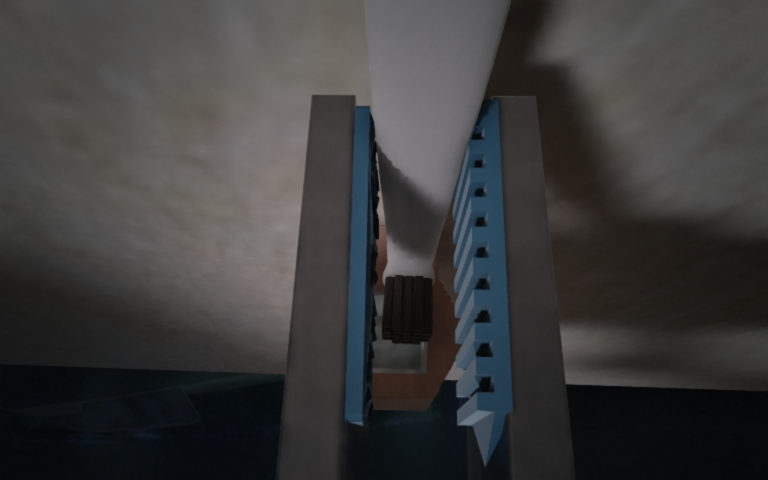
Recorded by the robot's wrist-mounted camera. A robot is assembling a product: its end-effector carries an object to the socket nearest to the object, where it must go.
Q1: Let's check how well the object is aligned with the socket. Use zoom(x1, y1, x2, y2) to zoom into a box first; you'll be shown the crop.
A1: zoom(290, 210, 470, 390)
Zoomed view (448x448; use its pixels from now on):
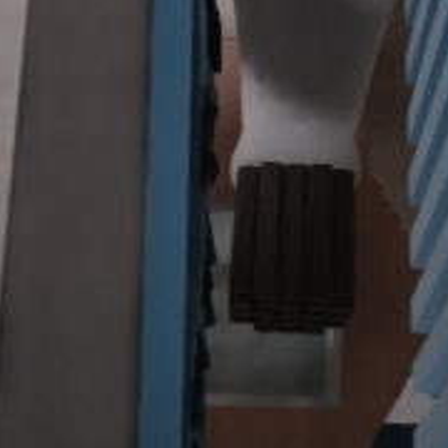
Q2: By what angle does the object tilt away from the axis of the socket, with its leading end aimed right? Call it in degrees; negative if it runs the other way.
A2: 0
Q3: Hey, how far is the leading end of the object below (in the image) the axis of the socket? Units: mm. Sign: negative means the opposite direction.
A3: -2.3
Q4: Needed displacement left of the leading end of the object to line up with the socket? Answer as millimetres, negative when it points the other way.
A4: 3.0
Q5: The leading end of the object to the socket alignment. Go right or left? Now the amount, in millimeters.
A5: Left, 3.0 mm
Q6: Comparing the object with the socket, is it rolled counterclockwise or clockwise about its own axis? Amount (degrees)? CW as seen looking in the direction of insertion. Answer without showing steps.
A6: Clockwise, 1°
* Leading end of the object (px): (290, 258)
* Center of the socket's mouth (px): (261, 301)
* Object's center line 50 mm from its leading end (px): (304, 118)
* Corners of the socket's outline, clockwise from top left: (189, 210), (337, 212), (336, 396), (183, 393)
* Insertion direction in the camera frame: [0.02, 0.31, 0.95]
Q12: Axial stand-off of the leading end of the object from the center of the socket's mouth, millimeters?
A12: Hard to tell from nearly end-on: about 2 to 22 mm. A side view would help.
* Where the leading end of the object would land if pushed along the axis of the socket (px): (288, 281)
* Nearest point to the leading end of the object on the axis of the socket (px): (261, 280)
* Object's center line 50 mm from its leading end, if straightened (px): (299, 123)
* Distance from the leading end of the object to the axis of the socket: 3.8 mm
